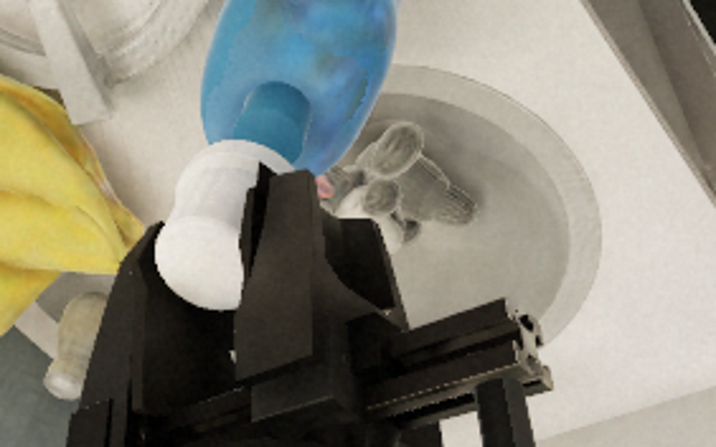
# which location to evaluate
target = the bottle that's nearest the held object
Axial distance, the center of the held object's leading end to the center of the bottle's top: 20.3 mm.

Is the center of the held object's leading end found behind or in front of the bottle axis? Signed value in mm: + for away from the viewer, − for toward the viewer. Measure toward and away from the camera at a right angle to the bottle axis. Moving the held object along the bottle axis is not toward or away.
0.6
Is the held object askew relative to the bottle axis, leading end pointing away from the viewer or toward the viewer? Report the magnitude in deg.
2 degrees away
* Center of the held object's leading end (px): (245, 196)
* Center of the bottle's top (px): (267, 140)
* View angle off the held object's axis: 36 degrees
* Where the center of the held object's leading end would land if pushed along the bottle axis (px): (265, 142)
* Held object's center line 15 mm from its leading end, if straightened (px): (227, 244)
